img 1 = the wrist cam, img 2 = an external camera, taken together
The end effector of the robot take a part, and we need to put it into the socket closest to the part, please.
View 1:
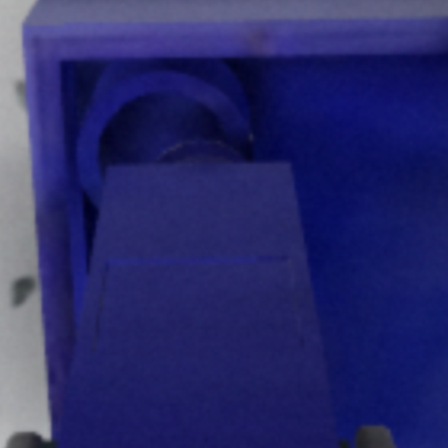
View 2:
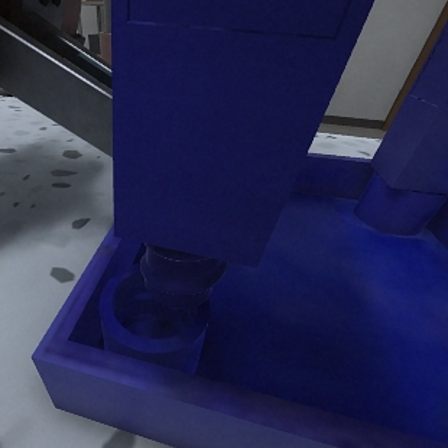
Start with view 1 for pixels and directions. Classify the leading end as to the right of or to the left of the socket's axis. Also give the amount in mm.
Right, 7.1 mm

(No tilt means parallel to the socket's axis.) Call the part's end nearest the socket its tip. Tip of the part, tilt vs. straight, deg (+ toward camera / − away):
3°

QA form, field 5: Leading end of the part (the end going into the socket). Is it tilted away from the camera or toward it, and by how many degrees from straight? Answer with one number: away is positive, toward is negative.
-3°

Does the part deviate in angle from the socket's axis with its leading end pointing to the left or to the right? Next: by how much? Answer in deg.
Left, 1 deg

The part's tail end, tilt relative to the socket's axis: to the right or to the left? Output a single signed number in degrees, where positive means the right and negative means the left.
1

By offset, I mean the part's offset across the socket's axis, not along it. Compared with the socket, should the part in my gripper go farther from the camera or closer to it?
It should go closer to the camera.

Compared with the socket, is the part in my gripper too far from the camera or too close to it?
It's too far from the camera.
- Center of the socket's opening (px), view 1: (164, 157)
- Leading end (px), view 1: (201, 190)
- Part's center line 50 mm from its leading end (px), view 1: (201, 314)
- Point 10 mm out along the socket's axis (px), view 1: (162, 174)
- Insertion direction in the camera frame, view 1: [0.01, -0.40, 0.92]
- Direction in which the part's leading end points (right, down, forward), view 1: [0.01, -0.44, 0.90]
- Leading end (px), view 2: (177, 282)
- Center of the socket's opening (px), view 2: (154, 300)
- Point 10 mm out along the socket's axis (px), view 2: (155, 277)
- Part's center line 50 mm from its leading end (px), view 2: (212, 108)
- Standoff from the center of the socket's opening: 2.4 mm
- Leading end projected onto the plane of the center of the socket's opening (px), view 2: (177, 287)
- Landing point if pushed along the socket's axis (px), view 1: (201, 186)

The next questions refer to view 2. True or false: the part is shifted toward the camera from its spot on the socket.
False

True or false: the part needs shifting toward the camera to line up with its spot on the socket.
True
